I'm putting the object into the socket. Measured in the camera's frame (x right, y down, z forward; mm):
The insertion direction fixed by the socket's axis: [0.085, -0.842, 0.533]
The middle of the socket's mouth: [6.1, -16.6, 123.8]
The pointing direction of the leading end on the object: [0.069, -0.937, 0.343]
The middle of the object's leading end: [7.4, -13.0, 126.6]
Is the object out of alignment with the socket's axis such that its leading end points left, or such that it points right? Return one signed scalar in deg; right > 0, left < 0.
-0.8

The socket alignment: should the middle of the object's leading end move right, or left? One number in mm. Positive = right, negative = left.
-1.4

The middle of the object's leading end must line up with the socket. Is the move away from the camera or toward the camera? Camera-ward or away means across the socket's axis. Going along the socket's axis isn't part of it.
Toward

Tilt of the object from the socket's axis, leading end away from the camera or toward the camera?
Toward
